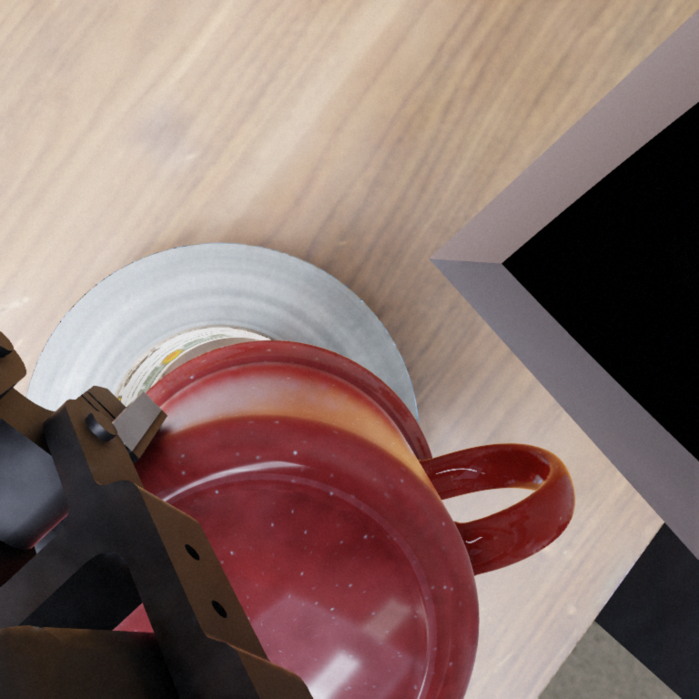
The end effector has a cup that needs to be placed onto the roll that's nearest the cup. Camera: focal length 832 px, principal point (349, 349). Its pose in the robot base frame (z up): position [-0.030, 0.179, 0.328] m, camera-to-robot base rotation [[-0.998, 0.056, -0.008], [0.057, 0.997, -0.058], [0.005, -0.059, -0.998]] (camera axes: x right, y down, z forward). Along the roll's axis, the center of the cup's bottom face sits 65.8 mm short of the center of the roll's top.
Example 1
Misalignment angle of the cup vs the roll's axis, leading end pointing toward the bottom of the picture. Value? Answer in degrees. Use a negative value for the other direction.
-10

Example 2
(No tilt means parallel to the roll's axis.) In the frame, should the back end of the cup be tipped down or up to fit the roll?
up

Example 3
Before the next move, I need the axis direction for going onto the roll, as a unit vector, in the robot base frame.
[0.00, 0.00, -1.00]

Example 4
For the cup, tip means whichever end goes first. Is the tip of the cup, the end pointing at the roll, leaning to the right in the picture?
No

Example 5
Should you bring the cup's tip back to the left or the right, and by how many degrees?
The right, 4°

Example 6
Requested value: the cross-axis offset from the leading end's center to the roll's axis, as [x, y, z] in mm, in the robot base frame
[24.1, -16.8, 0.0]

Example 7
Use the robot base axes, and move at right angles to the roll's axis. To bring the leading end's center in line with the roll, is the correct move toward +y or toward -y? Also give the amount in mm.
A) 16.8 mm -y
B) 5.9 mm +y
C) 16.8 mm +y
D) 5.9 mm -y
A

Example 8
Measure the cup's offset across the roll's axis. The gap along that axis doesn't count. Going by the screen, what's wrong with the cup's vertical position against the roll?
It's low

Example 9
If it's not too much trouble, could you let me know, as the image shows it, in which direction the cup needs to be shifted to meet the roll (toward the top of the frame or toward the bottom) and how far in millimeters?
Toward the top of the frame, 15.4 mm

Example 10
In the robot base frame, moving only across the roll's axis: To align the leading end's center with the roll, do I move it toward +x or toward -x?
+x
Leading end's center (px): (271, 507)
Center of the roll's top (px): (217, 438)
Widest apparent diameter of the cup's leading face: 339 px
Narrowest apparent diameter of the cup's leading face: 325 px
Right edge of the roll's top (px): (416, 438)
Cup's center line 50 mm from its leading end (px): (267, 579)
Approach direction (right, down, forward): [0.00, 0.06, 1.00]
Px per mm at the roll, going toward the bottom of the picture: 2.9
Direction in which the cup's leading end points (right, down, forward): [-0.07, -0.12, 0.99]
